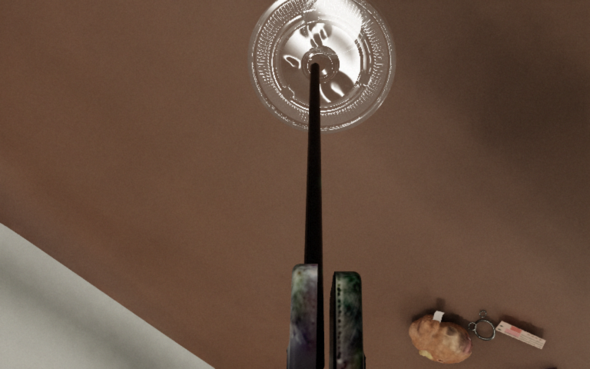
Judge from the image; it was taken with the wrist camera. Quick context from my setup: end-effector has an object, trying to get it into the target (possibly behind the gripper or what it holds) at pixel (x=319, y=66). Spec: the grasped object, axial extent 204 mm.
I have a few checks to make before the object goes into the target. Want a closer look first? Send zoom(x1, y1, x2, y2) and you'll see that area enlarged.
zoom(200, 0, 430, 230)
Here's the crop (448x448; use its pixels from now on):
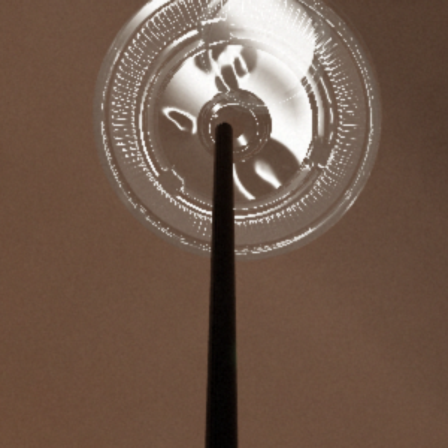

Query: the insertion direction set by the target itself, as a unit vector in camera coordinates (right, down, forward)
[0.14, -0.51, 0.85]

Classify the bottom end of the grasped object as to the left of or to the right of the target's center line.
left

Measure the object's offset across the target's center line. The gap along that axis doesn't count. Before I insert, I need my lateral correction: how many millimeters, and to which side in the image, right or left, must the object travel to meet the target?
2.8 mm, right

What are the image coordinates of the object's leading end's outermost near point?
[226, 122]

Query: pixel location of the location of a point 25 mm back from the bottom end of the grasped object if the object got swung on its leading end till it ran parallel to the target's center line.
[214, 156]

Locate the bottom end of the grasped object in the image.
[223, 131]

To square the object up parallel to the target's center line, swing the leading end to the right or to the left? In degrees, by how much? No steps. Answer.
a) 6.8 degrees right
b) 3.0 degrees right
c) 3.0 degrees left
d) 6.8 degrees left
a

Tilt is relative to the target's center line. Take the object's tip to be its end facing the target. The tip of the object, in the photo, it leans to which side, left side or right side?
left

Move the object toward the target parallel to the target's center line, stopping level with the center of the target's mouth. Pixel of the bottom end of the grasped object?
[231, 108]

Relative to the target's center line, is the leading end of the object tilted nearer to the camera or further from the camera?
nearer

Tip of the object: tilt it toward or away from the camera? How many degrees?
Away, 1.6°

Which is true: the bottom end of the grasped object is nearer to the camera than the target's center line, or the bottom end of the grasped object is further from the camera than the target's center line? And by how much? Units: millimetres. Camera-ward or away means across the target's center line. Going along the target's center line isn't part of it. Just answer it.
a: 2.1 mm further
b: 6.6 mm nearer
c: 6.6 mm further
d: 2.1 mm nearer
b

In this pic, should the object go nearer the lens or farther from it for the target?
Farther

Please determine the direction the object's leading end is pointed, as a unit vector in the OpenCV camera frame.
[0.04, -0.57, 0.82]
